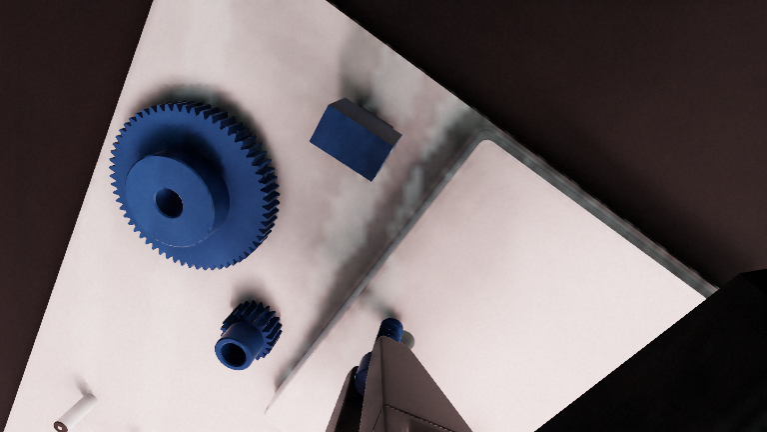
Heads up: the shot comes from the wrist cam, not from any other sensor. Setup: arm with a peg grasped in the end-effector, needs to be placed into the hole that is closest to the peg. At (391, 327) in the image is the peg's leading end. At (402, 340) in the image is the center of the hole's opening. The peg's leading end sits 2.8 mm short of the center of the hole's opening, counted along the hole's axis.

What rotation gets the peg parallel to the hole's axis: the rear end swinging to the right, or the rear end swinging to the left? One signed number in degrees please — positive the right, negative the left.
0
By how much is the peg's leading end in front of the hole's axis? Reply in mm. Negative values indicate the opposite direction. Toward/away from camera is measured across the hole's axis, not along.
6.6
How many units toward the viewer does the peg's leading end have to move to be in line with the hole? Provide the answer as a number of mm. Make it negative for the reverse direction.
-6.6
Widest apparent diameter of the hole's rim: 25 px
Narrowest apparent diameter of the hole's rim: 20 px
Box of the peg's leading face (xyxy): [380, 317, 403, 336]
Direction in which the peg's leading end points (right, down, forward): [0.19, -0.37, 0.91]
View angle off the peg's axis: 38°
